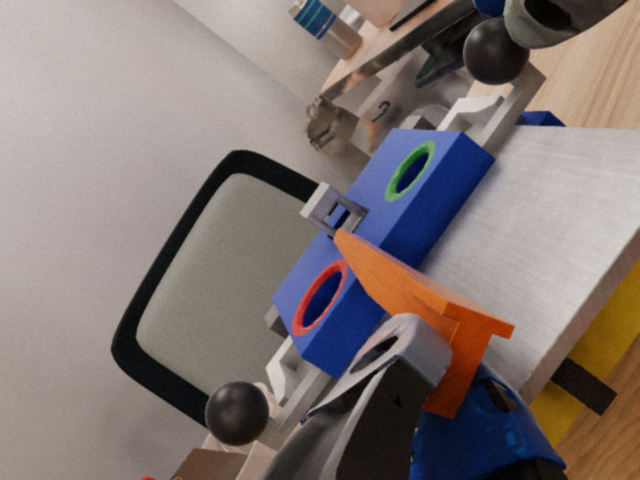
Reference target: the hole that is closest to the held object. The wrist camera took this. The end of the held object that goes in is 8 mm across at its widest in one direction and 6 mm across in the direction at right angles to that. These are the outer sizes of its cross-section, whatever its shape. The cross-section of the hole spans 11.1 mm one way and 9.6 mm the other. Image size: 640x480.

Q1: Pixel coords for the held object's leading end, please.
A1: (345, 238)

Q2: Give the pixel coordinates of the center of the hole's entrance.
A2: (341, 219)

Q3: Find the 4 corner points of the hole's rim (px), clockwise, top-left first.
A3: (337, 200), (360, 217), (345, 237), (322, 221)

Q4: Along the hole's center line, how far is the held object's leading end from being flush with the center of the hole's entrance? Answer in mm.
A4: 26.5 mm

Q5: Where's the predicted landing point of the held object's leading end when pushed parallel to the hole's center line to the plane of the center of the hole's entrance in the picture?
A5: (328, 225)

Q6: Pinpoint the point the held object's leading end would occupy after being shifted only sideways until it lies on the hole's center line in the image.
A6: (359, 230)

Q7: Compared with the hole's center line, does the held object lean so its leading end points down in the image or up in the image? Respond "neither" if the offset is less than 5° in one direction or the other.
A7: neither

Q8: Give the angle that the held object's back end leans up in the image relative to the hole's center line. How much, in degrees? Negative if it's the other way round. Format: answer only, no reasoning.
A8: 1.0

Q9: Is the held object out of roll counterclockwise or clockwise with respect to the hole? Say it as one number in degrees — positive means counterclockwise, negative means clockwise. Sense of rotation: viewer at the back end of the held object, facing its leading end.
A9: 14.0

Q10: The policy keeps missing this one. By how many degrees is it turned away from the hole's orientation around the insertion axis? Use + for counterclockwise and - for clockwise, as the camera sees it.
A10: 14.0°

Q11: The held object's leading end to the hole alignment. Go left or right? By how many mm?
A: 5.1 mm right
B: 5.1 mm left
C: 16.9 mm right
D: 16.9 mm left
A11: A

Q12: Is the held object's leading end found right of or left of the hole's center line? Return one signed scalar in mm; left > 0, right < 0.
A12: 5.1

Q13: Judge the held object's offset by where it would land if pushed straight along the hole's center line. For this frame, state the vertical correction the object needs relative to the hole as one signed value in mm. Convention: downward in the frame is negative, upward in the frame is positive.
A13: +2.4 mm

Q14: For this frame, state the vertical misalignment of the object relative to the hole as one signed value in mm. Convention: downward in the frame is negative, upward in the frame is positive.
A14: -2.4 mm

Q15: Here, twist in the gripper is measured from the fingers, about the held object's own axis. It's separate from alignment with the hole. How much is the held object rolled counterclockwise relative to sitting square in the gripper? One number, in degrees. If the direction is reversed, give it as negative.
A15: 13.4

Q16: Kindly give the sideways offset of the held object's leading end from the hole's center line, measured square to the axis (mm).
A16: 5.7 mm
